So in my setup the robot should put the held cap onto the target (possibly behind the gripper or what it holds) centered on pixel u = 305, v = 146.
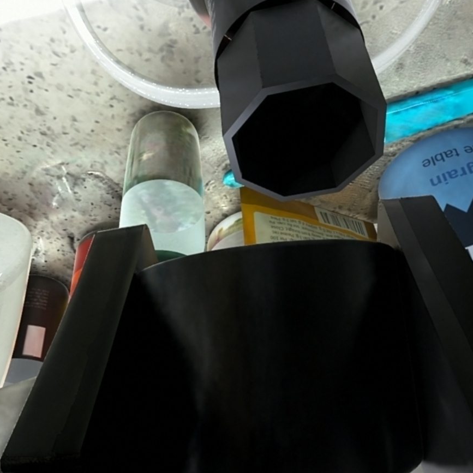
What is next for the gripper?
Swing the held cap's rear end 2° right and 24° towards the camera, pivoting on its leading end. Shift the held cap 9.4 mm right and 6.1 mm away from the camera. Then slide it straight on.
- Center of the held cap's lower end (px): (261, 268)
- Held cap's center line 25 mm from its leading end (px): (282, 464)
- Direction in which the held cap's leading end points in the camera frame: [-0.09, -0.98, 0.19]
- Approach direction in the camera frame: [-0.06, -0.82, 0.57]
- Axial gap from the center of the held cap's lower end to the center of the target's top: 27.6 mm
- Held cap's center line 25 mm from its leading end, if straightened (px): (283, 464)
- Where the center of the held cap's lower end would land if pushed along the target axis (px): (246, 130)
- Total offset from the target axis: 11.3 mm
